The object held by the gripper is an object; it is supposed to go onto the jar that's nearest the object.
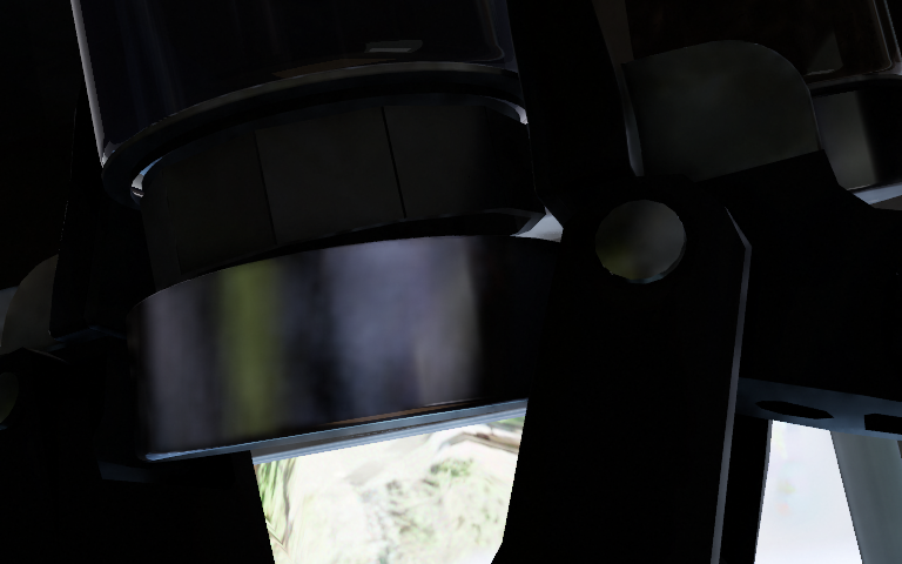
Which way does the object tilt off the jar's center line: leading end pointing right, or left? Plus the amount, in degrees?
Right, 3.8°
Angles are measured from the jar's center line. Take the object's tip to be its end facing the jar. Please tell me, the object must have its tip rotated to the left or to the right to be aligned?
To the left.
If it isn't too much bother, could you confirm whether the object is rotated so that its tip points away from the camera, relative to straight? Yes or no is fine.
Yes
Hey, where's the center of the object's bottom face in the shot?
[365, 299]
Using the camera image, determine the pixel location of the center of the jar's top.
[358, 260]
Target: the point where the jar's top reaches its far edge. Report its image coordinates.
[362, 279]
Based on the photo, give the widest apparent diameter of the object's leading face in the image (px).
463 px
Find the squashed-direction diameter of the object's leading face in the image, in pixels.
89 px
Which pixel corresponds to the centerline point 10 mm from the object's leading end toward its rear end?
[379, 400]
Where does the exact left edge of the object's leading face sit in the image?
[138, 330]
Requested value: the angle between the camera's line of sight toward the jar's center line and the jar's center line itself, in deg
82.6°
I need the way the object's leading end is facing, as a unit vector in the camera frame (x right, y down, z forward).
[-0.15, -0.97, 0.19]
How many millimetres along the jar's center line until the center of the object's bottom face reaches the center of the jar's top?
4 mm
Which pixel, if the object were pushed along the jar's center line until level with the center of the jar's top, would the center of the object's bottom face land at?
[357, 260]
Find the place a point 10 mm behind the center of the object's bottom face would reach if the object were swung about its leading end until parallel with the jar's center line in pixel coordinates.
[386, 399]
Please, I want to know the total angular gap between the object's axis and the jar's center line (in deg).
7.3°
